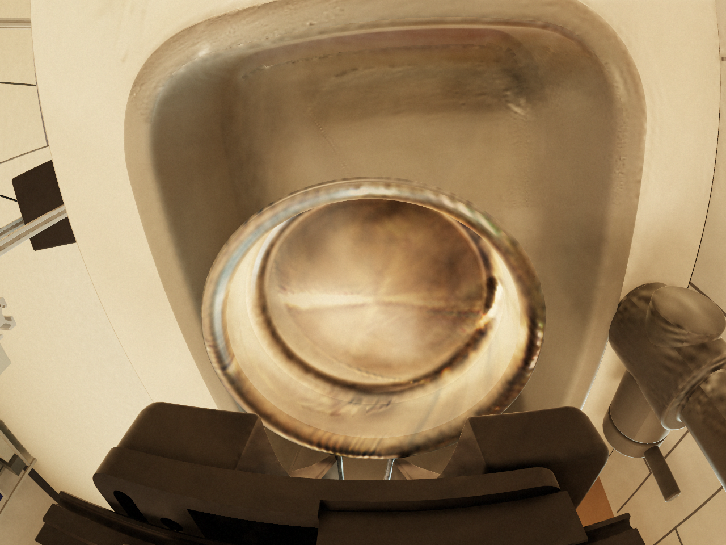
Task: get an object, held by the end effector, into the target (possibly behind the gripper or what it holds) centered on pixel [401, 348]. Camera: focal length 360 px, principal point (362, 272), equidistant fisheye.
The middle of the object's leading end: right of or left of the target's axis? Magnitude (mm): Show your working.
Leading end at (374, 302), target at (401, 348)
Gap along the axis ≈ 0.6 mm
Pushed straight in, it lands at (374, 301)
Its miss has a component of 27.0 px left
Scale that way ≈ 2.78 px/mm
Offset = 27.0 / 2.78 = 9.7 mm
Final answer: 9.7 mm left

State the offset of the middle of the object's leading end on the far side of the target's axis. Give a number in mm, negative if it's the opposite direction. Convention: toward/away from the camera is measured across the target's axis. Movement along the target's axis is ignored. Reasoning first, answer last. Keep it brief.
Leading end at (374, 302), target at (401, 348)
Gap along the axis ≈ 0.6 mm
Pushed straight in, it lands at (374, 301)
Its miss has a component of 47.9 px toward the camera
Scale that way ≈ 2.24 px/mm
Offset = 47.9 / 2.24 = 21.4 mm
Final answer: -21.4

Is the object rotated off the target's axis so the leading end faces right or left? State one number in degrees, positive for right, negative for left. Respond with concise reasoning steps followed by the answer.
Leading end at (374, 302)
30 mm back along its center line: (369, 359)
If it were straight, that would be at (370, 360)
The difference has a component of 1.3 px left
At about 3.65 px/mm, that's 1.3 / 3.65 = 0.4 mm
Its tail end leans asin(0.4 / 30) = 1° that way, so its leading end points right
Final answer: 1

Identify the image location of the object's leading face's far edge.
(376, 387)

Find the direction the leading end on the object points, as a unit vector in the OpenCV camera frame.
[0.07, -0.46, 0.89]

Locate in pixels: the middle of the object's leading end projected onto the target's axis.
(401, 349)
